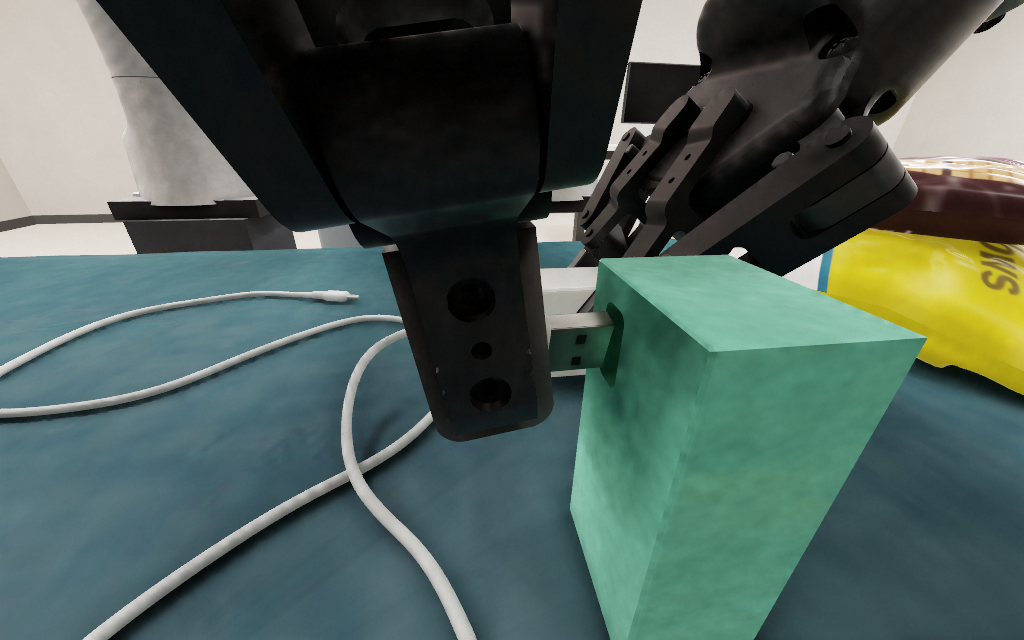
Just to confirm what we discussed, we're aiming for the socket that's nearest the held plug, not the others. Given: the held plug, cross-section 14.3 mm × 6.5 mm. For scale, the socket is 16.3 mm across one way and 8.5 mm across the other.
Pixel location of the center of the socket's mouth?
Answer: (610, 345)
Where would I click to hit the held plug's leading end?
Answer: (603, 340)
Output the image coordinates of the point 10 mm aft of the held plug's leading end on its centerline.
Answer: (555, 343)
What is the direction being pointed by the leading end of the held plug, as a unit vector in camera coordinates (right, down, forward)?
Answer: [0.99, -0.07, 0.14]
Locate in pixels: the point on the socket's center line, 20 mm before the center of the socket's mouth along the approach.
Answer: (508, 351)
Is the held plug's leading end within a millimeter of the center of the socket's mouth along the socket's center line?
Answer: yes
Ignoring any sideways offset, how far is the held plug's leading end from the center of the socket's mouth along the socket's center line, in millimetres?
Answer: 0.3 mm
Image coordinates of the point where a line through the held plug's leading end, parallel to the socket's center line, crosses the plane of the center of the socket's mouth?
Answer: (605, 340)
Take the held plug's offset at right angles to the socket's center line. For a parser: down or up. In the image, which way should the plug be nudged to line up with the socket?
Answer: down
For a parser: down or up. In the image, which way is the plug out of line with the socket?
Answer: up
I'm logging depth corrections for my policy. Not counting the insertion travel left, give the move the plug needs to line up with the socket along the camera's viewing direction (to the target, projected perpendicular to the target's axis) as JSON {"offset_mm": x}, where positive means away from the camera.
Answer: {"offset_mm": -2.6}
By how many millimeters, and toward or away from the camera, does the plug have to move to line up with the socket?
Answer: 2.6 mm toward the camera.
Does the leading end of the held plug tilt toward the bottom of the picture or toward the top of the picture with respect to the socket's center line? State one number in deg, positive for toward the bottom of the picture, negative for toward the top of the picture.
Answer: -1
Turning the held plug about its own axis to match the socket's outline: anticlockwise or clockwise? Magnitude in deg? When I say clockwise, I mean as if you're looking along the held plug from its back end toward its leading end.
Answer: anticlockwise, 15°
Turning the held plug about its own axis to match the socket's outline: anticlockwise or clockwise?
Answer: anticlockwise
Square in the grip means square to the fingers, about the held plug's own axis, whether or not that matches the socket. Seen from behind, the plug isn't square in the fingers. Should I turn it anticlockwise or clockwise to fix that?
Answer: anticlockwise
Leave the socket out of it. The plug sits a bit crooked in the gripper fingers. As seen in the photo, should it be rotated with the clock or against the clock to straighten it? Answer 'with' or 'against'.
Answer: against
